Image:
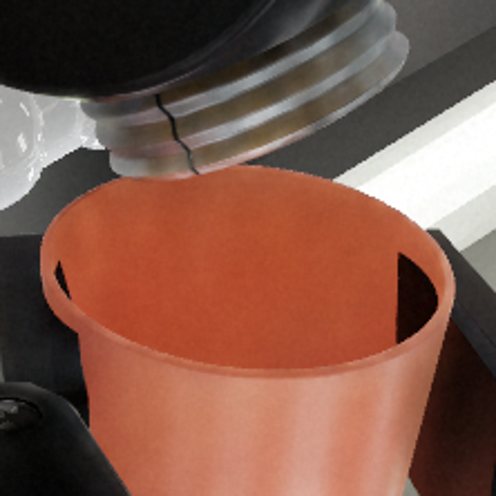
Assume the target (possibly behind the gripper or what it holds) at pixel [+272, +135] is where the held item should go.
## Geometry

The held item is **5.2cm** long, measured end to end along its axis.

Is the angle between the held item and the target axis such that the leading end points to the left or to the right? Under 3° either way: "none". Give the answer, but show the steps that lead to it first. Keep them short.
Leading end at [244, 252]
20 mm back along its center line: [233, 419]
If it were straight, that would be at [323, 426]
The difference has a component of 81.0 px to the left
At about 9.78 px/mm, that's 81.0 / 9.78 = 8.3 mm
Its rear end leans asin(8.3 / 20) = 25° that way, so its leading end points to the right
So: Right
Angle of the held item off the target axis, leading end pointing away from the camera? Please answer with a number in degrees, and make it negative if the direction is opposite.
-14
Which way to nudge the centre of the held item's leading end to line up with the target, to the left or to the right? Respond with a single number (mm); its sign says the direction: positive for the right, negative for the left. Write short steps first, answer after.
Leading end at [244, 252], target at [272, 135]
Gap along the axis ≈ 9.9 mm
Pushed straight on, it lands at [203, 163]
Its miss has a component of 73.8 px to the left
Scale that way ≈ 10.35 px/mm
Offset = 73.8 / 10.35 = 7.1 mm
So: 7.1
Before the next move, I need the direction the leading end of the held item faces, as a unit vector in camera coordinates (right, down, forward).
[-0.02, -0.91, -0.40]
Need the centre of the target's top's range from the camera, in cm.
14.9 cm
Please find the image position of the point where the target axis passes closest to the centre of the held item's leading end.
[312, 225]
